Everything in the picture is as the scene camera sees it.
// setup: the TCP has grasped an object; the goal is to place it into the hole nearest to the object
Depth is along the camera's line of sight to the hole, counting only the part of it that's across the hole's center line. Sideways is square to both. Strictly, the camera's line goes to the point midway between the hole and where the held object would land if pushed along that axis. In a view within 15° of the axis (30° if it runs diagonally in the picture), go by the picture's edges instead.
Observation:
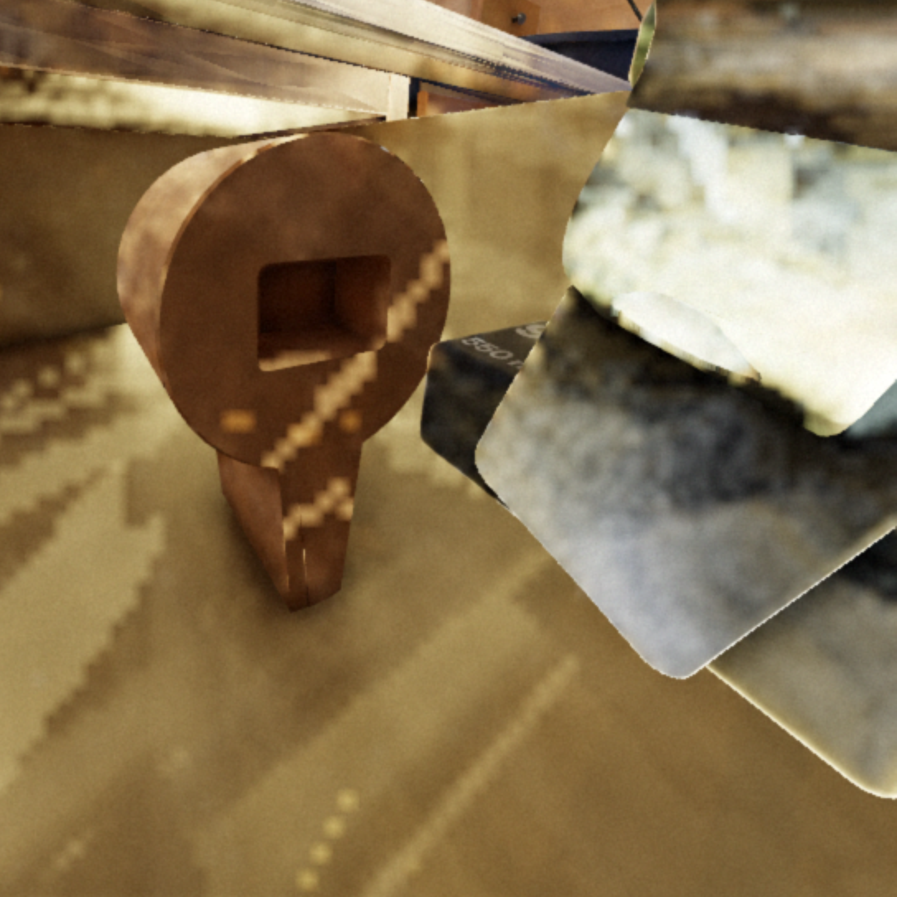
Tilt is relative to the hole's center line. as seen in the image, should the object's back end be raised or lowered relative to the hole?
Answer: it should be raised.
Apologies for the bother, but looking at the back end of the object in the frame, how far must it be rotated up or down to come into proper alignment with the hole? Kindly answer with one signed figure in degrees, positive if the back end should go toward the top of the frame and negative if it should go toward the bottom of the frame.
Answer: +4°
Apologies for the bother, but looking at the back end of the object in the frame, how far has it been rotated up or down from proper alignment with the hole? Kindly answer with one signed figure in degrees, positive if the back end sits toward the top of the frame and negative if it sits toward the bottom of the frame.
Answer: -4°
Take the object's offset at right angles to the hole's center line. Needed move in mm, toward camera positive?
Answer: 19 mm
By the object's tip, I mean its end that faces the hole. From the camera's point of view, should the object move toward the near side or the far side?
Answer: Toward the near side.
